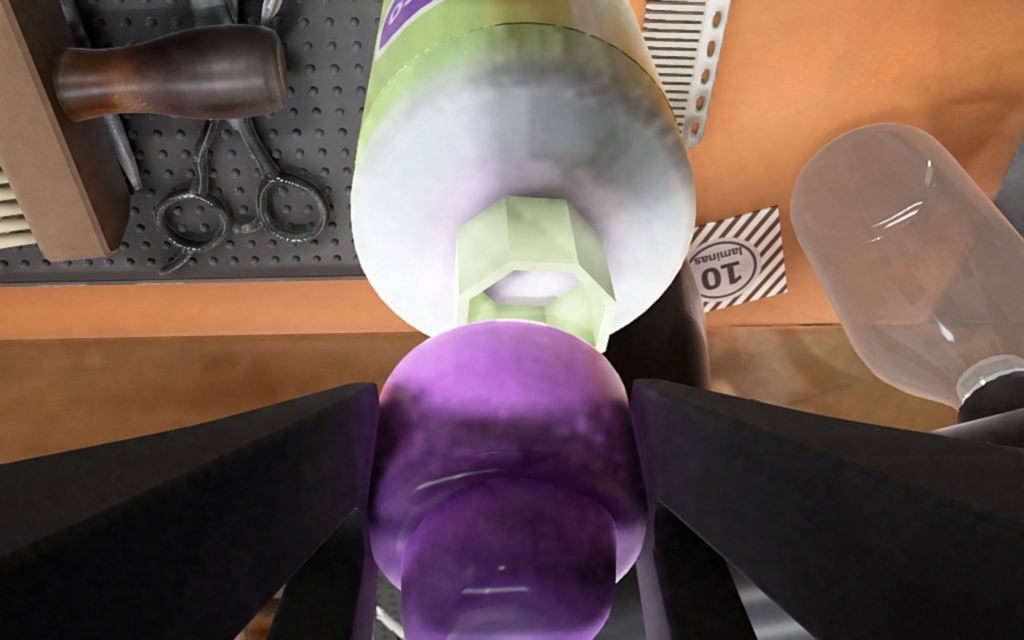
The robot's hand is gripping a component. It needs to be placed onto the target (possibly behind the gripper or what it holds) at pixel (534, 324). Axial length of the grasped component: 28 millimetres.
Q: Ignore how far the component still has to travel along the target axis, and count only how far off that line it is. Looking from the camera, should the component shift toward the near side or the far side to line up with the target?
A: Far side

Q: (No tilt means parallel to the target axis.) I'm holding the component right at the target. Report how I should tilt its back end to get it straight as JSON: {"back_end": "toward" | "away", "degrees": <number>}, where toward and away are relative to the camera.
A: {"back_end": "away", "degrees": 3}

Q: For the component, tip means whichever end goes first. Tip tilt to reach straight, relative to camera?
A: 3° toward the camera.

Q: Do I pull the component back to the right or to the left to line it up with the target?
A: right

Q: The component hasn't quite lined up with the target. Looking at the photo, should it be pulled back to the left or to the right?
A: It should be pulled back to the right.
